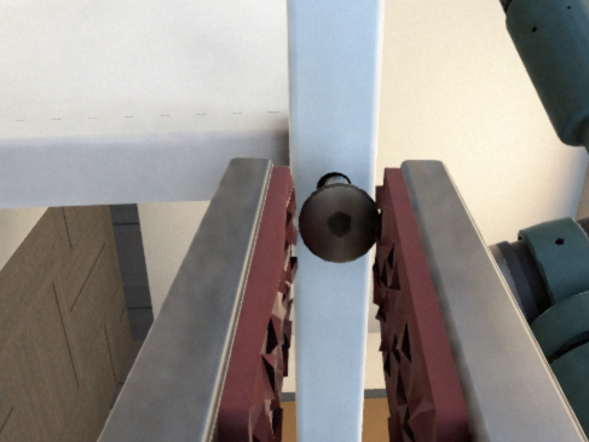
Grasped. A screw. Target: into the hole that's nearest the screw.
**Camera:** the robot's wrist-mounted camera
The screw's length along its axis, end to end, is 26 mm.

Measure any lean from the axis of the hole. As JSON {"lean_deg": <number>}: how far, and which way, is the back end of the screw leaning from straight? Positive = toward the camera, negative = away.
{"lean_deg": 18}
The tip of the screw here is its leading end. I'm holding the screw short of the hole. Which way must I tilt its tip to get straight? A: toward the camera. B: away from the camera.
A
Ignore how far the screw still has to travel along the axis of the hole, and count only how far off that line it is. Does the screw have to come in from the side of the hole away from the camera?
No
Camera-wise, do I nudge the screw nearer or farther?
farther
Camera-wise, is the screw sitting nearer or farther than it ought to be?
nearer
